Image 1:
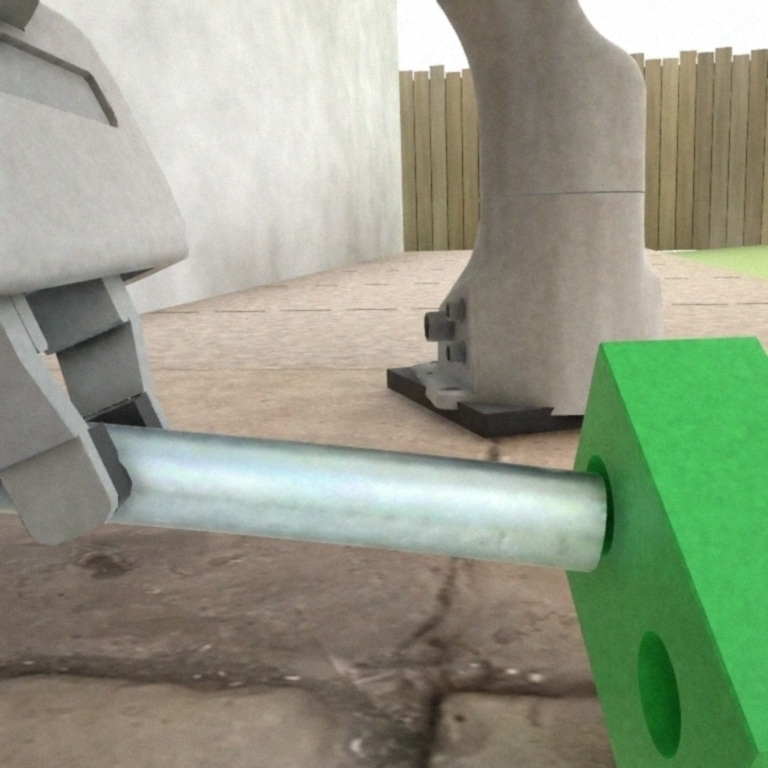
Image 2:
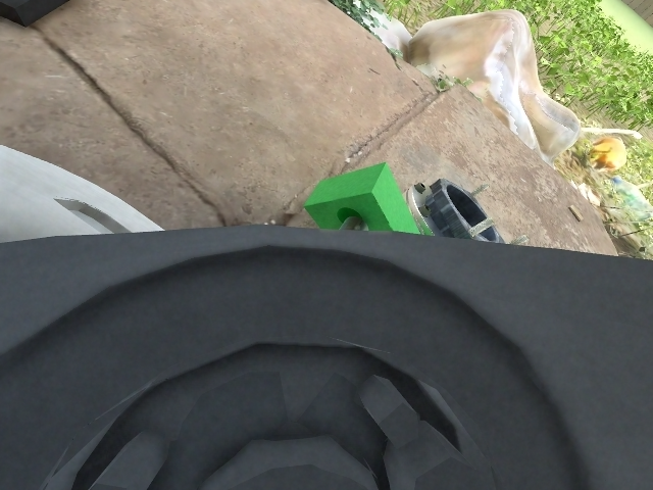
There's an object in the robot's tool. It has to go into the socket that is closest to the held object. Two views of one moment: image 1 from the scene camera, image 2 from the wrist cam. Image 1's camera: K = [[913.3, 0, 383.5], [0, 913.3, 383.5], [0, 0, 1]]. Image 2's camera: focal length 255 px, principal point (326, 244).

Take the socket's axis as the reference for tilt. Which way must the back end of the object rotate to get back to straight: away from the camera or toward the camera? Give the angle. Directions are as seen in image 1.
Toward the camera, 3°

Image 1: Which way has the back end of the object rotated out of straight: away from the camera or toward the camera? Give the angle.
Away from the camera, 3°

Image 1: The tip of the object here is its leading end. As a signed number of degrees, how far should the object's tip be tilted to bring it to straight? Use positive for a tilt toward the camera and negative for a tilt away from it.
-3°

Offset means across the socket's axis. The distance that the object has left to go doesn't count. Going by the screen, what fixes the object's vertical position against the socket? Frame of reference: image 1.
Bring it higher

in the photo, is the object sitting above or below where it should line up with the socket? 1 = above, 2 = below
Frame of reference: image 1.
2

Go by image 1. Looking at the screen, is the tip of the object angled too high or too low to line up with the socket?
Too low

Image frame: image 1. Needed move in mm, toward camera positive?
-7.8 mm

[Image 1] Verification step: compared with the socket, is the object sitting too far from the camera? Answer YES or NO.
NO
